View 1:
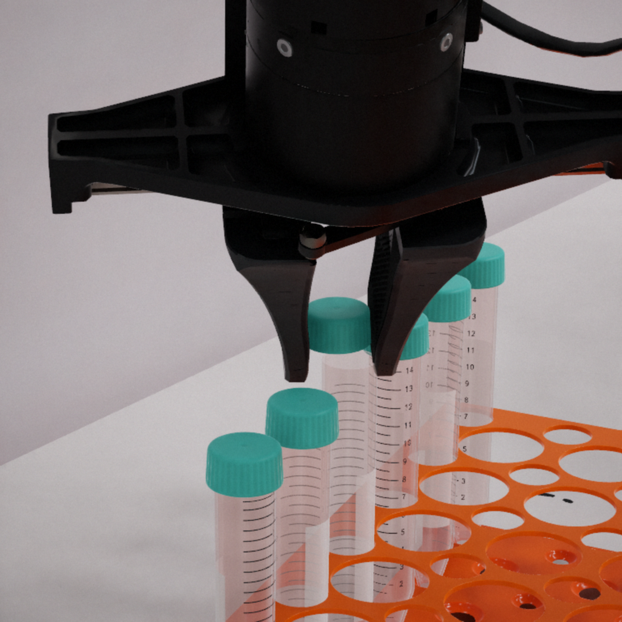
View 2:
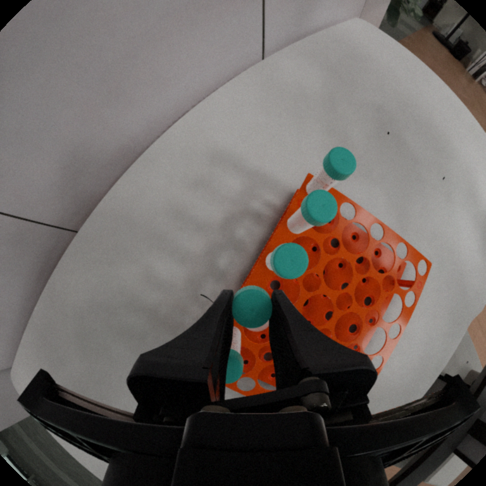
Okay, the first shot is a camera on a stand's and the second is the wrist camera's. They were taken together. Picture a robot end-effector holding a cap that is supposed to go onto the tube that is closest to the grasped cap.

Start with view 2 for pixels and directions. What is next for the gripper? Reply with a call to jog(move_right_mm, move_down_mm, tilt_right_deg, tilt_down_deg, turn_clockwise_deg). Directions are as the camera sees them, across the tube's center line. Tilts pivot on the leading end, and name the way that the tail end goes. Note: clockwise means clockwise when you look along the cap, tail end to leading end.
jog(3.0, 7.8, 1, -2, 0)
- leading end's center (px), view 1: [336, 340]
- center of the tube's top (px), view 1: [349, 358]
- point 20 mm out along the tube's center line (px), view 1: [350, 296]
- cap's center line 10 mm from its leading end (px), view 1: [336, 310]
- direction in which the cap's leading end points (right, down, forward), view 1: [0.00, 0.92, 0.38]
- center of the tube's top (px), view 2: [256, 317]
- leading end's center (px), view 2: [251, 304]
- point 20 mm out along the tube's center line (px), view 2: [259, 327]
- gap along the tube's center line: 0.30 cm
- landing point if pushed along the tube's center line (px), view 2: [251, 303]
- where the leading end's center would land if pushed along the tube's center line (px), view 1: [336, 349]
